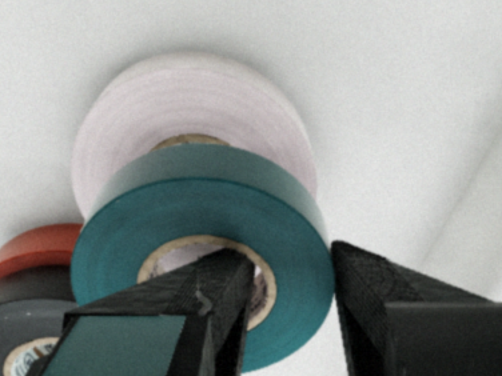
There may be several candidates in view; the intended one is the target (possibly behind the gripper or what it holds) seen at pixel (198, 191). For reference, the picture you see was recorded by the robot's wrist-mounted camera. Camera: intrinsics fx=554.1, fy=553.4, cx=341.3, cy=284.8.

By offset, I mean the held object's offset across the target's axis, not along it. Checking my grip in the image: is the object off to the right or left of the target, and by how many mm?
Right, 6.5 mm
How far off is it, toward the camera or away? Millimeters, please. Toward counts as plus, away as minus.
-8.9 mm
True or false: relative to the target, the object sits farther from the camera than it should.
True
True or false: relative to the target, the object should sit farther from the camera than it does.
False
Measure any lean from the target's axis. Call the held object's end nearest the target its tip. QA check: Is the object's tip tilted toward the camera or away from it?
The tip is tilted 4° toward the camera.
